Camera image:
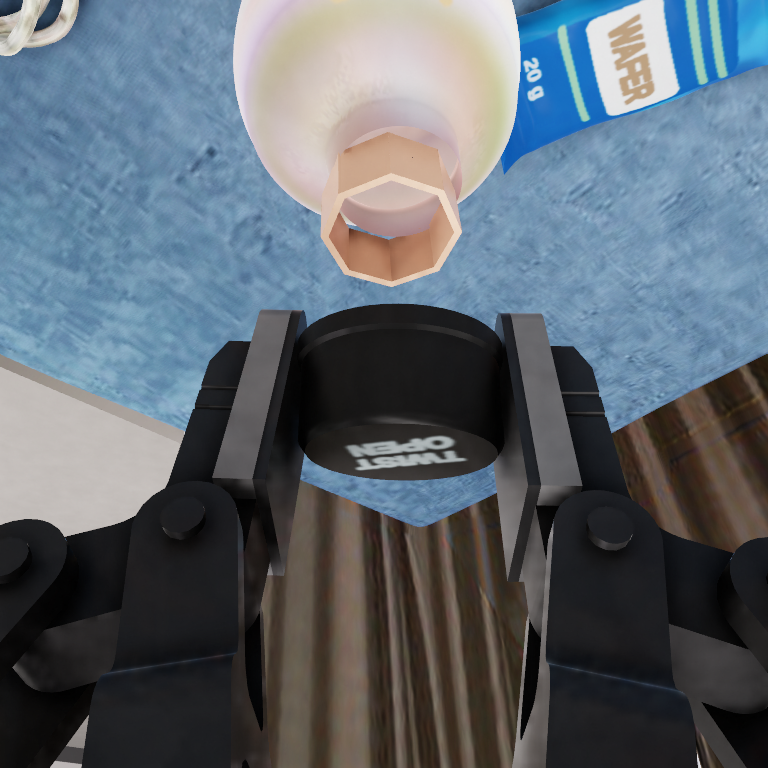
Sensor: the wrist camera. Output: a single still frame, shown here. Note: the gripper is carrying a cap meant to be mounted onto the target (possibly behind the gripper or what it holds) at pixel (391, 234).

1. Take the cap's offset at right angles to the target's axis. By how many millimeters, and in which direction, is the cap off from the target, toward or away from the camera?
2.9 mm toward the camera
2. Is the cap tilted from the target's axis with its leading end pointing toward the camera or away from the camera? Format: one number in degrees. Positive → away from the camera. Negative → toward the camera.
-16
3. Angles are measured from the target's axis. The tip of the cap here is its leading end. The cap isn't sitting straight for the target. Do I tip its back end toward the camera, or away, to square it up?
Toward
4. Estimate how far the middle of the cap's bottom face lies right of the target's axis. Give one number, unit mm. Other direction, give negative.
-0.1
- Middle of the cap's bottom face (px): x=399, y=353
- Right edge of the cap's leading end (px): x=502, y=353
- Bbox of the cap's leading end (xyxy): [296, 303, 503, 392]
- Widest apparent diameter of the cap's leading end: 206 px
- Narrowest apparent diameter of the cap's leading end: 88 px
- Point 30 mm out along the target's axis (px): x=399, y=348
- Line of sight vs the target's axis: 39 deg
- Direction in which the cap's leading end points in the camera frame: [0.02, -0.92, 0.39]
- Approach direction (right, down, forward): [-0.04, -0.77, 0.64]
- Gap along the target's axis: 33.7 mm
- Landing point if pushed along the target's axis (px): x=390, y=222
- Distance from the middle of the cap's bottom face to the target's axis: 2.9 mm
